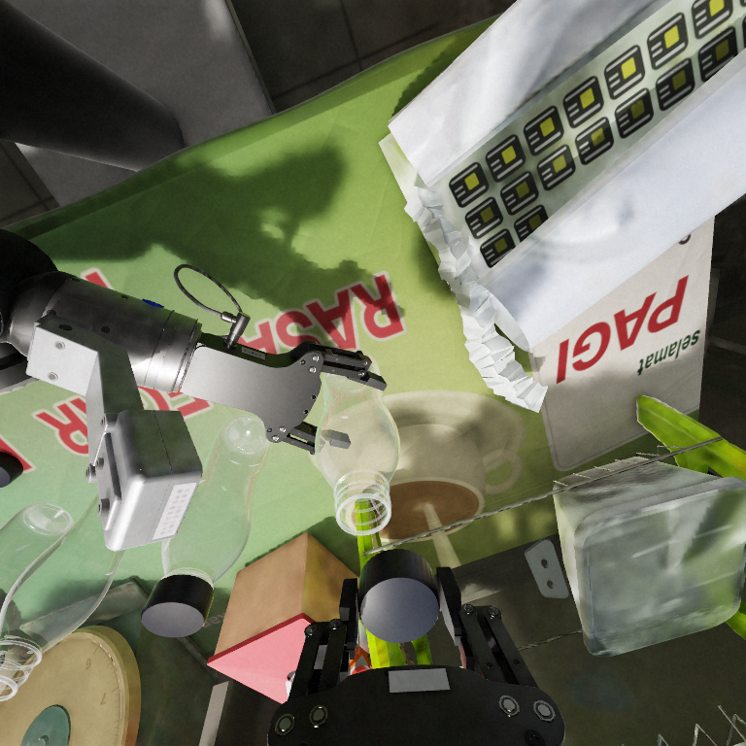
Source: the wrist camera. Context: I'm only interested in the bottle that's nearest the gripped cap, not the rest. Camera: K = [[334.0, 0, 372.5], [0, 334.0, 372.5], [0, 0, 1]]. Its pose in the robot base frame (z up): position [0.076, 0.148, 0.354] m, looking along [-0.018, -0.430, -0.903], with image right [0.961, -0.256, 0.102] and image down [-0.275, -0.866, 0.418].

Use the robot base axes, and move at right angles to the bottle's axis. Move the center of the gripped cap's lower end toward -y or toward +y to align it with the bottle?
+y
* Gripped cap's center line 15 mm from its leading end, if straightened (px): [401, 610]
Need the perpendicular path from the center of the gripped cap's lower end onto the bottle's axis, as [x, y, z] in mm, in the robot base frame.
[-10.5, 18.4, 0.0]
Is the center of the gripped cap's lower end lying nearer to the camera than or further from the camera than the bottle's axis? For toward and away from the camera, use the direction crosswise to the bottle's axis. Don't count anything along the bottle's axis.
Further
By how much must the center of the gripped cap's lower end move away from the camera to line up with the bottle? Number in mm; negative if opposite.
-16.5
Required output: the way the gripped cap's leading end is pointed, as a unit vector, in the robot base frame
[0.02, -0.24, -0.97]
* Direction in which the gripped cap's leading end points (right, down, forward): [-0.02, -0.20, 0.98]
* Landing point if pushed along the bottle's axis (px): [388, 532]
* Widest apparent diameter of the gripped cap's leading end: 75 px
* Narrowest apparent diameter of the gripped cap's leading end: 63 px
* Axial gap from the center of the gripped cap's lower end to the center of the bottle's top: 30.9 mm
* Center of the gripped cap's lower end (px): [396, 581]
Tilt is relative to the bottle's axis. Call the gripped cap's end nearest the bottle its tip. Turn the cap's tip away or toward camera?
toward
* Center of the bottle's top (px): [364, 516]
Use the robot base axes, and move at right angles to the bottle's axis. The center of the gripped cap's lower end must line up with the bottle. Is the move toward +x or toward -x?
-x
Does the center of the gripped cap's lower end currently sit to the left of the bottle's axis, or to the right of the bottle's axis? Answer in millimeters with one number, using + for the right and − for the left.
+13.3
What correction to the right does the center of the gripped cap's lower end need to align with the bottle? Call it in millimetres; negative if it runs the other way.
-13.3
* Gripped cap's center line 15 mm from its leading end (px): [399, 605]
